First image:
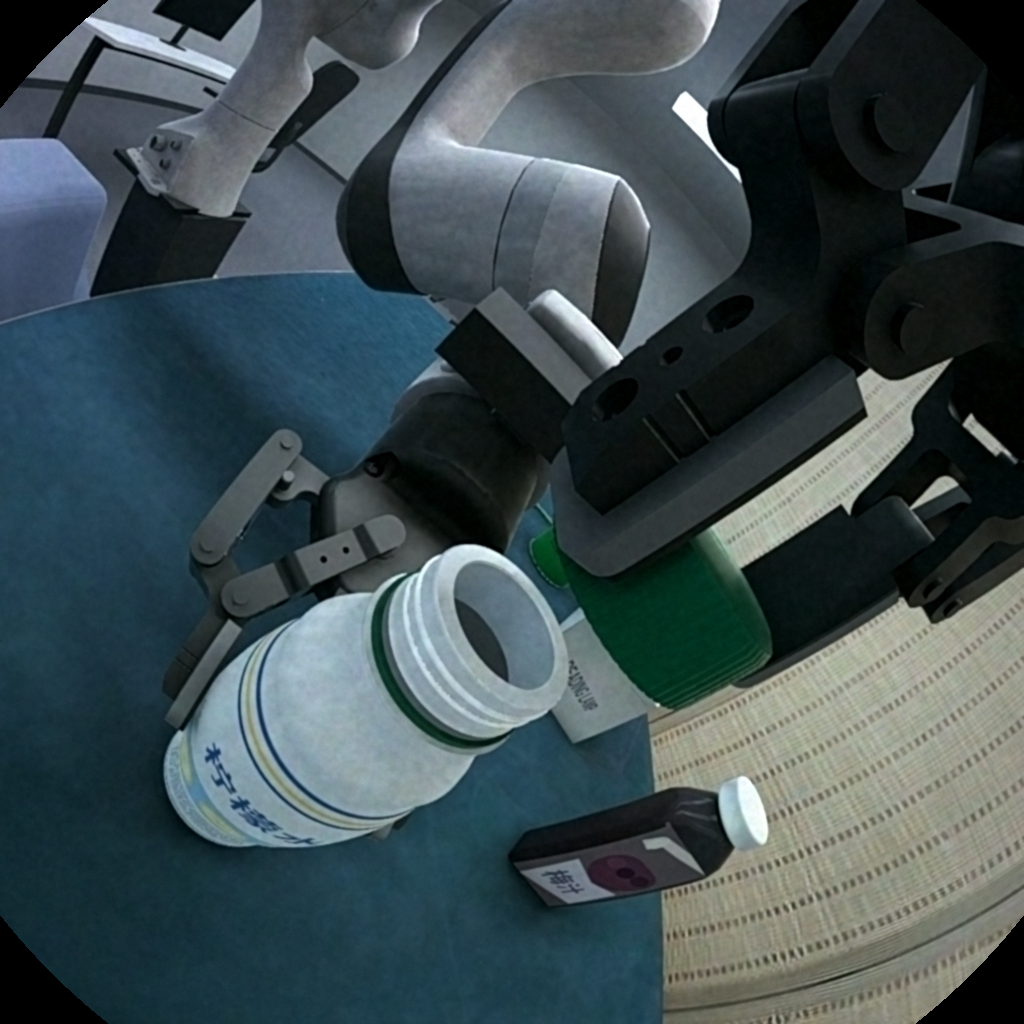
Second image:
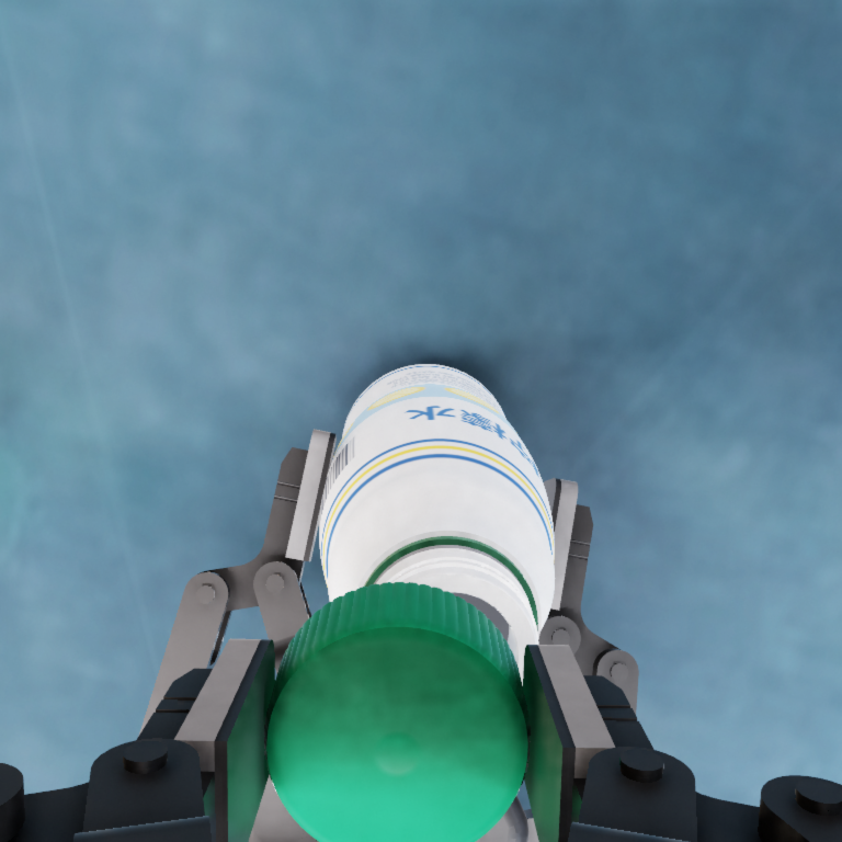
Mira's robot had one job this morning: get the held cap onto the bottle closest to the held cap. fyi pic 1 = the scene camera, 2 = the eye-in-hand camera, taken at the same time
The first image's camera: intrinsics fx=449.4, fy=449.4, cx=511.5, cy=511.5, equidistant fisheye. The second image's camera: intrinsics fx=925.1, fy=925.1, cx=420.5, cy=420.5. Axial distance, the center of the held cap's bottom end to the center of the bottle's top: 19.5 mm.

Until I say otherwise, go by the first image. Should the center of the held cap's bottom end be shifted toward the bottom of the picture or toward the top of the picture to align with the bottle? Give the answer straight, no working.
Up

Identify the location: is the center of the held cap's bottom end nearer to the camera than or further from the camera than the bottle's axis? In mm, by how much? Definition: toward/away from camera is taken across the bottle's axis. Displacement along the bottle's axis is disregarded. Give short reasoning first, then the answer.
The first image: leading end at (631, 599), bottle at (509, 622)
The second image: leading end at (398, 697), bottle at (450, 656)
Let g be the gap along the axis, d the offset away from the first image's camera, and s the offset downward in the first image
s ≈ 7.9 mm
In the first image it looks 19.5 mm out along the axis: 0.84 g + 0.53 d - 0.03 s = 19.5
In the second image it looks -9.4 mm across the axis (right is positive): -0.82 d - 0.57 s = -9.4
Solving: g = 19.7 mm, d = 6.0 mm
Final answer: 6.0 mm further
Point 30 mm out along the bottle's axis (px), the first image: (649, 529)
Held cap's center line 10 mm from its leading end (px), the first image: (679, 568)
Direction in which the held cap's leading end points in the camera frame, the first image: [-0.72, 0.56, 0.40]
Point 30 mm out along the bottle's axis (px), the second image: (459, 739)
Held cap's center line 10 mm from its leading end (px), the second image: (398, 727)
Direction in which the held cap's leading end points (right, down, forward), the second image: [-0.01, -0.19, 0.98]
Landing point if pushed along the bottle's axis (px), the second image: (399, 647)
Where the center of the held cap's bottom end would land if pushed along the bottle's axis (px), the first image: (546, 650)
